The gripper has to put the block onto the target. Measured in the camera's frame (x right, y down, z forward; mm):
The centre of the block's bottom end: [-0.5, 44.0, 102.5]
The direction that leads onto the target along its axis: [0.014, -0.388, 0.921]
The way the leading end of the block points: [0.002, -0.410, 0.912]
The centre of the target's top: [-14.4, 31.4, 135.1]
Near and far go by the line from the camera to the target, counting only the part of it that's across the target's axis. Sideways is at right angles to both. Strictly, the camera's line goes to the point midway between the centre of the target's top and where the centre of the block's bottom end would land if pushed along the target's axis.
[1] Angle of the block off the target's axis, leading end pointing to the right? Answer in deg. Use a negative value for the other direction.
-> -1

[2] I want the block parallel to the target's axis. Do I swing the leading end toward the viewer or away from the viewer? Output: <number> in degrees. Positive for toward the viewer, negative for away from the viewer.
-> -1

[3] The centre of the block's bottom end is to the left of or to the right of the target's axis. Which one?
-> Right

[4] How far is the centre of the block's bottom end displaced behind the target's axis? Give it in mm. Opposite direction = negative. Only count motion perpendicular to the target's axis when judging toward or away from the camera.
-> -2.6
